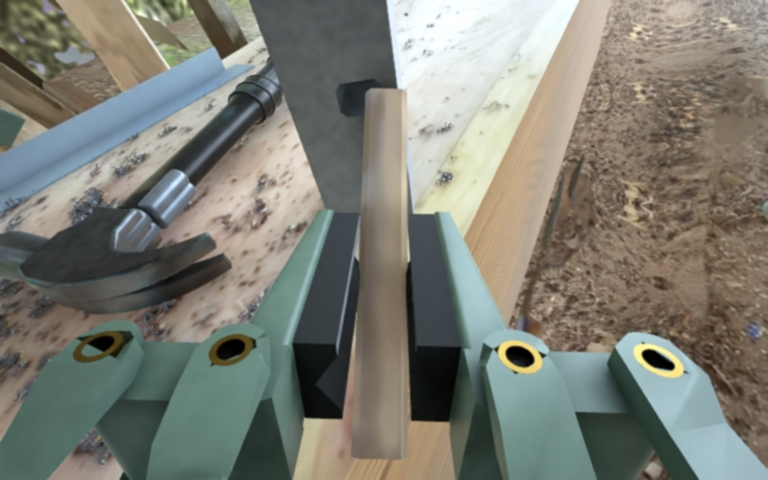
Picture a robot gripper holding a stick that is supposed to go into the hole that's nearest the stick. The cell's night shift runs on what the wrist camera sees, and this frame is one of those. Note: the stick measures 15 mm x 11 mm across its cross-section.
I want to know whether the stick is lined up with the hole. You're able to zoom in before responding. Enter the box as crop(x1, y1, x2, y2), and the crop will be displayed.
crop(260, 0, 500, 240)
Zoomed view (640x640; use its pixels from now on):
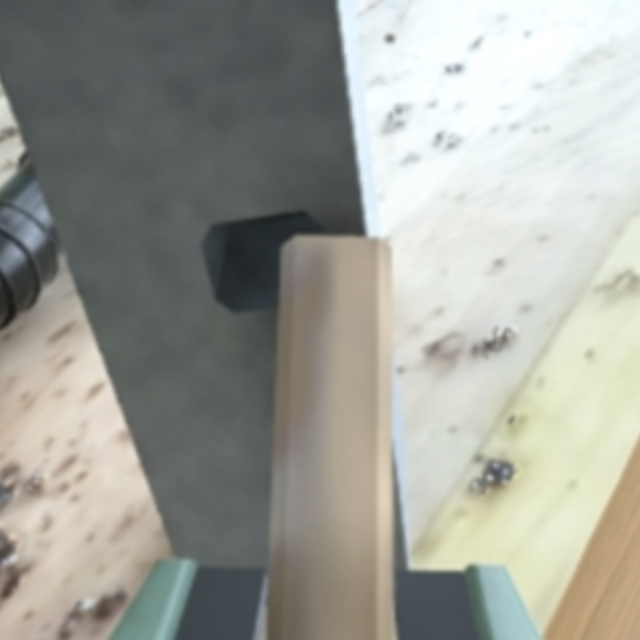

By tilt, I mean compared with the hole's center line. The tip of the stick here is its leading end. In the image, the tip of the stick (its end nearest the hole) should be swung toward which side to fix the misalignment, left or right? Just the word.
right

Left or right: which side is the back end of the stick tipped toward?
Right

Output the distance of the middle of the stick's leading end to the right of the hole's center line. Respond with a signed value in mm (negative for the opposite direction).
9.7

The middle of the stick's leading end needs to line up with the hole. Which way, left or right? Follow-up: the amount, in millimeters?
Left, 9.7 mm

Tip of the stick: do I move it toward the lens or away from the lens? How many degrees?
Away from the lens, 24°

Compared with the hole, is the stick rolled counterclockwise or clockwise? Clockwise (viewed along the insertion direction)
Clockwise

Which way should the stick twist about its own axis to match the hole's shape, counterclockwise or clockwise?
Counterclockwise

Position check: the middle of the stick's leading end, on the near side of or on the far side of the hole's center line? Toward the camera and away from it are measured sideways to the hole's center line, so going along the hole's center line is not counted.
Near side

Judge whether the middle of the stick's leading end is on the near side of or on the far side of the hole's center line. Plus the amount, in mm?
Near side, 2.7 mm
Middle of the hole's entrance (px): (267, 264)
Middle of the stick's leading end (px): (336, 264)
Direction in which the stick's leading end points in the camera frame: [0.02, -0.95, 0.31]
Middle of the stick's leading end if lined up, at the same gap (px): (266, 275)
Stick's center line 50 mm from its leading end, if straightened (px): (329, 493)
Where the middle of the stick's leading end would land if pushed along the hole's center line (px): (337, 253)
